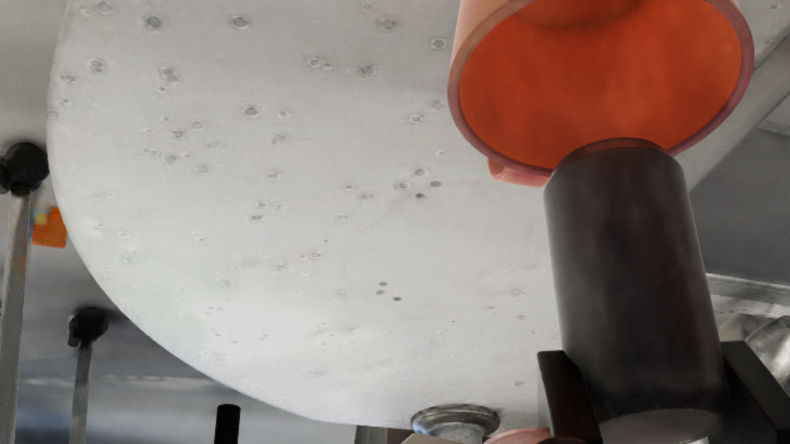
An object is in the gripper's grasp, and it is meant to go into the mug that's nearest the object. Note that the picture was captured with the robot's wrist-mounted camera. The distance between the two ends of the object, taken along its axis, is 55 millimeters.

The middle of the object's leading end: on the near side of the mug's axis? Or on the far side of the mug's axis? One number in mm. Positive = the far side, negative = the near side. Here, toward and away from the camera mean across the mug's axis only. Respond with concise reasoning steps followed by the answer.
Leading end at (610, 172), mug at (598, 92)
Gap along the axis ≈ 6.9 mm
Pushed straight in, it lands at (606, 145)
Its miss has a component of 53.8 px to the far side
Scale that way ≈ 3.18 px/mm
Offset = 53.8 / 3.18 = 16.9 mm
Answer: 16.9

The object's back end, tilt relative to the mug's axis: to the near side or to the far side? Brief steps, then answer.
Leading end at (610, 172)
50 mm back along its center line: (649, 406)
If it were straight, that would be at (640, 404)
The difference has a component of 2.6 px to the far side
At about 1.96 px/mm, that's 2.6 / 1.96 = 1.3 mm
Its back end leans asin(1.3 / 50) = 1° that way, so its leading end points to the near side
Answer: Far side

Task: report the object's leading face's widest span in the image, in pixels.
126

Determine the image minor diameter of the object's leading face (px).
68

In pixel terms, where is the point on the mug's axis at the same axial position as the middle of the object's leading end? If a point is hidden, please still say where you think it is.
(602, 120)

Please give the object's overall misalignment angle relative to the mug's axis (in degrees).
2
